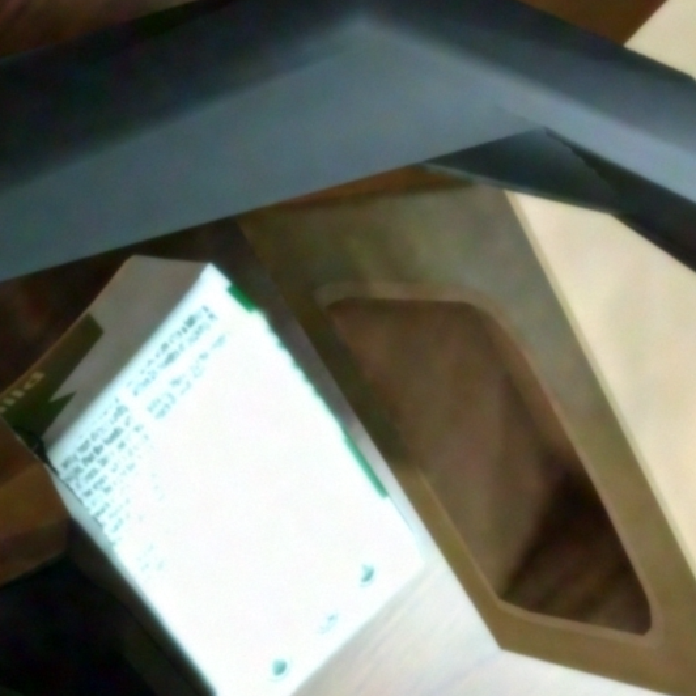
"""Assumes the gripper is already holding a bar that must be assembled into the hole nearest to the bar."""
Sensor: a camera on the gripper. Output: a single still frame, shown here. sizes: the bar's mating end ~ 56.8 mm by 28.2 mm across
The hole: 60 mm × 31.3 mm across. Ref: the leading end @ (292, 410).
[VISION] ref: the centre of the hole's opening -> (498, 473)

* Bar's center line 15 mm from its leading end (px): (216, 485)
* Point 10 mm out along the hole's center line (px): (453, 525)
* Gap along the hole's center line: 10.5 mm
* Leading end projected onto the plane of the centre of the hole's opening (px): (339, 359)
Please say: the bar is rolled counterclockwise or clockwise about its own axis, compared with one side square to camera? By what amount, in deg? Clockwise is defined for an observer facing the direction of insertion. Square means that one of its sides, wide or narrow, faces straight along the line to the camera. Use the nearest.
29° clockwise
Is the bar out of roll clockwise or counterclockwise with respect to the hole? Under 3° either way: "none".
none
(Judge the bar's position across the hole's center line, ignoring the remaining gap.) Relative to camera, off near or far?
Far
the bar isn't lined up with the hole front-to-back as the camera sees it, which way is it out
back, away from the camera
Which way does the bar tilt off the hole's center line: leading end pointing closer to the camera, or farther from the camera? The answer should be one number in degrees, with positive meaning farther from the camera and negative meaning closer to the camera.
-9
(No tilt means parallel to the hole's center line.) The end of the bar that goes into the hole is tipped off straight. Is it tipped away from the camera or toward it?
toward
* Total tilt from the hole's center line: 9°
